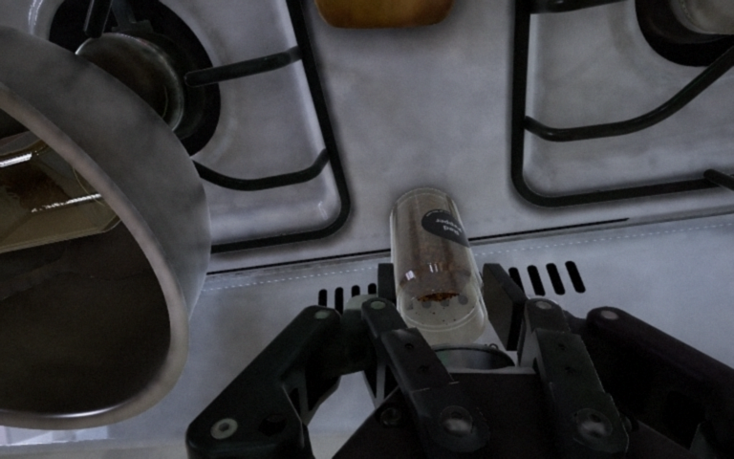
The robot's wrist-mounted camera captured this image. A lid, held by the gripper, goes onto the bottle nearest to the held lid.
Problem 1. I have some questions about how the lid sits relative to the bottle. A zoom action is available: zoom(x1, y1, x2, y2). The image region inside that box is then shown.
zoom(350, 229, 580, 459)
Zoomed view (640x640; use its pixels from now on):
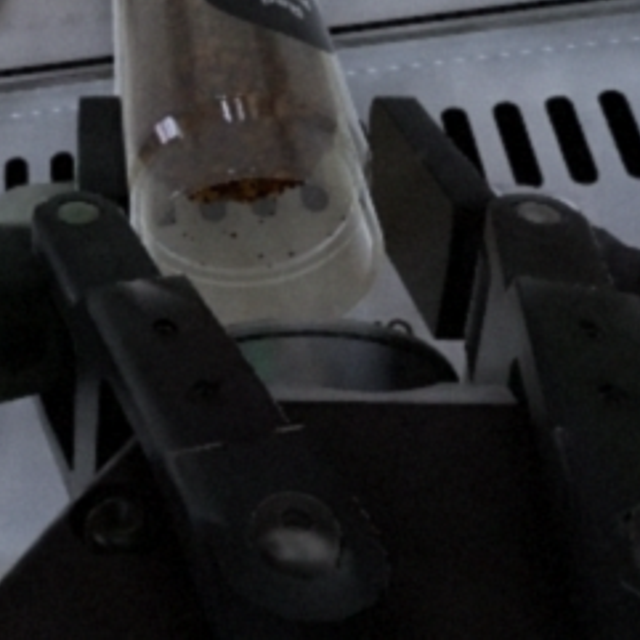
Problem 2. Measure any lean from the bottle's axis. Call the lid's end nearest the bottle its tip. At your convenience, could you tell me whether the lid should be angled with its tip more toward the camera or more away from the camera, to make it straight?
Away
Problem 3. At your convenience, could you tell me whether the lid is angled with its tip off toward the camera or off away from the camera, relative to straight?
Toward
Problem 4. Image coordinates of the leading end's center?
(281, 400)
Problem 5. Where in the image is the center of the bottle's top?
(257, 262)
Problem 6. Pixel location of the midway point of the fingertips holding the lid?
(240, 147)
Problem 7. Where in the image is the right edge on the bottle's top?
(385, 245)
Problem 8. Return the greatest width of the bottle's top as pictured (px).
253
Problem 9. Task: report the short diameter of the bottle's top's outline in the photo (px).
176
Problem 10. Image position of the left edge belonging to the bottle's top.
(133, 278)
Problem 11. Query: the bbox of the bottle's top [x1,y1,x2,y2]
[132, 168, 384, 345]
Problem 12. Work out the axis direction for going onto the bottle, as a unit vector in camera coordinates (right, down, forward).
[0.04, -0.53, 0.85]
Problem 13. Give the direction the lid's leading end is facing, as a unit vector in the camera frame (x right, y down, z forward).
[0.02, -0.69, 0.73]
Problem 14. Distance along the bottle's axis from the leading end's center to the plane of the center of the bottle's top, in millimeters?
24.8 mm
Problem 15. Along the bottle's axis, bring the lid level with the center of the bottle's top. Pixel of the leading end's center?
(257, 263)
